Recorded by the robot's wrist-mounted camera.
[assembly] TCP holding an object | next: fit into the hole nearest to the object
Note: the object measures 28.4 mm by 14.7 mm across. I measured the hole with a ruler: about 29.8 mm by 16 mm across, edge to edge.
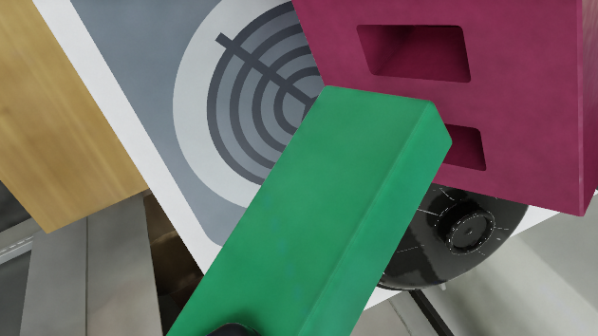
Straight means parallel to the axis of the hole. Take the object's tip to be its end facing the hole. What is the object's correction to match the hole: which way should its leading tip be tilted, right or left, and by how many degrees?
Right, 8 degrees
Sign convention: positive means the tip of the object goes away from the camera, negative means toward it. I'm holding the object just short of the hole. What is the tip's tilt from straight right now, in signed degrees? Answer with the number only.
-12
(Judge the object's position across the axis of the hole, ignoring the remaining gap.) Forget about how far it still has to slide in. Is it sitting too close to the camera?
Yes
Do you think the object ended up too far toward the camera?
Yes
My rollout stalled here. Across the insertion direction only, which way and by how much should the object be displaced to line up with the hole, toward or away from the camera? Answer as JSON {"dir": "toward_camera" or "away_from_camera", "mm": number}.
{"dir": "away_from_camera", "mm": 7}
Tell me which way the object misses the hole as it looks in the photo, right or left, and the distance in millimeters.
Right, 4 millimeters
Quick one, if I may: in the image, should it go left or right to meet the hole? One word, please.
left
